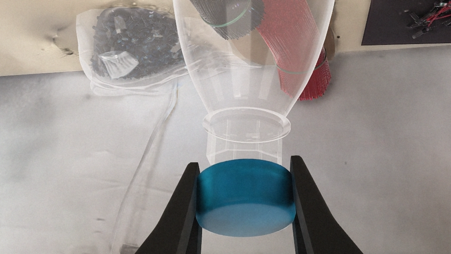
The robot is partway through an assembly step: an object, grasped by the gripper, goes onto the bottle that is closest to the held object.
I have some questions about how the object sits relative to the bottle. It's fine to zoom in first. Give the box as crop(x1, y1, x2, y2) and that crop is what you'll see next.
crop(160, 104, 310, 254)
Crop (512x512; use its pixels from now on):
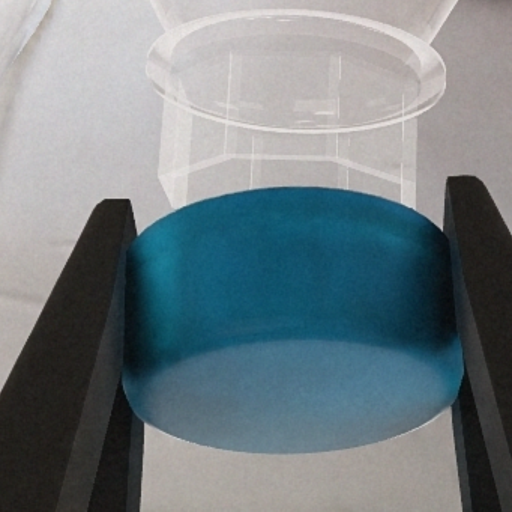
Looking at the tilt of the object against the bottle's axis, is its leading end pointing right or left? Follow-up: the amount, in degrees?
5° left
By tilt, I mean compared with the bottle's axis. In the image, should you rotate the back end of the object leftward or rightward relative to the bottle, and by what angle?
Leftward, 5°
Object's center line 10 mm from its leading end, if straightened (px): (282, 364)
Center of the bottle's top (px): (289, 196)
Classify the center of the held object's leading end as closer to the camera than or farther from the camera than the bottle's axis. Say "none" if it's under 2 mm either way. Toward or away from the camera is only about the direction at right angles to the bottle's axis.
none
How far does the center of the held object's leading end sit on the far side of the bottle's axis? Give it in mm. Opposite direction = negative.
+0.1
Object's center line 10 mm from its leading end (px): (291, 358)
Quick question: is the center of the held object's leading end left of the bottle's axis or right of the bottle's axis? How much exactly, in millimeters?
0.2 mm right
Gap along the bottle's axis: 7.0 mm
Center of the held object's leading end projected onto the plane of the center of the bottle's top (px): (290, 196)
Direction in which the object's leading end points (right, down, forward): [-0.02, -0.84, 0.54]
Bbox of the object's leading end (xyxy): [123, 184, 453, 331]
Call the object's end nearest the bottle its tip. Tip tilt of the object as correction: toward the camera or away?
As correction, the tip should be tilted 11° toward the camera.
